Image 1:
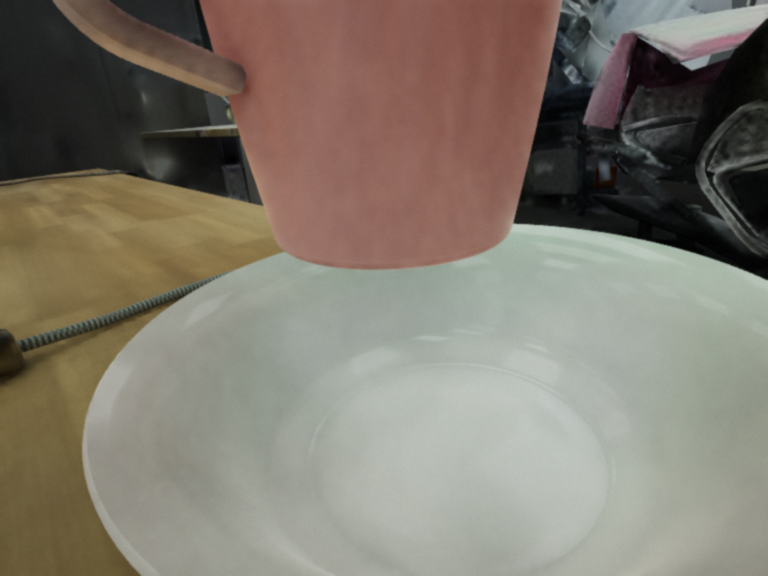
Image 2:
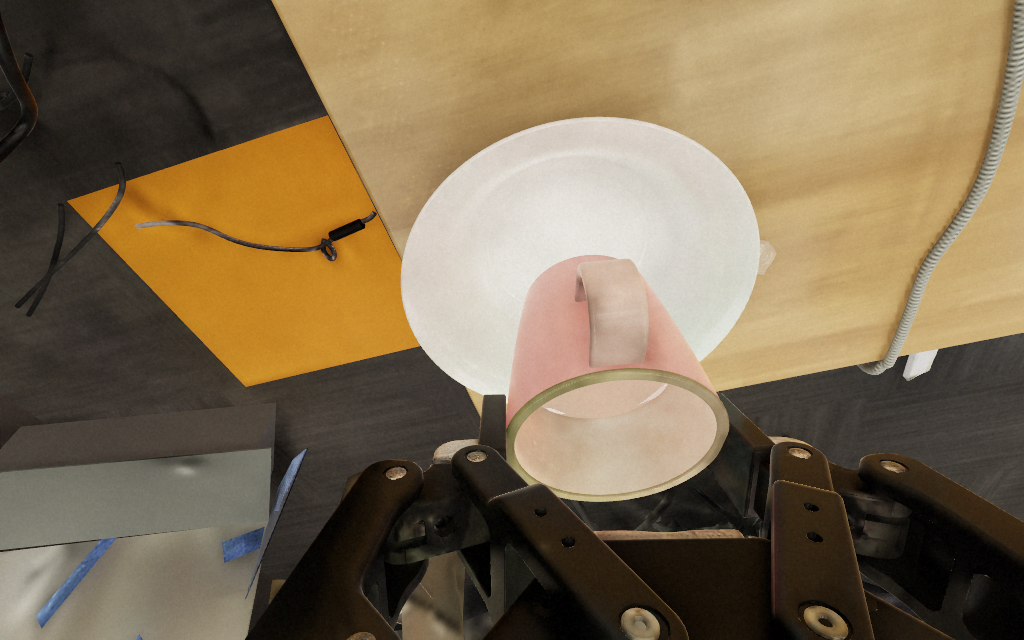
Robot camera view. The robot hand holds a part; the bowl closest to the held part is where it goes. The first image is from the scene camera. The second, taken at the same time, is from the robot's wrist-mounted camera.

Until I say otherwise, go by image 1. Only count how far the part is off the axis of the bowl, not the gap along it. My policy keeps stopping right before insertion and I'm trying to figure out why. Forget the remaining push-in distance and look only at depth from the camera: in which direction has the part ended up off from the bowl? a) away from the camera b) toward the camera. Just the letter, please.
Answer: b
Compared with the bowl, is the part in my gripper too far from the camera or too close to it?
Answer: It's too close to the camera.
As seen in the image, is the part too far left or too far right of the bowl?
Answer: Too far left
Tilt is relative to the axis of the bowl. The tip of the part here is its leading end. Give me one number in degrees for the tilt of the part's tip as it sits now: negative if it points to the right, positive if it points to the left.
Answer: +2°
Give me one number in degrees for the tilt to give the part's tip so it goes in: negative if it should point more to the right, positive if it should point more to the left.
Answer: -2°
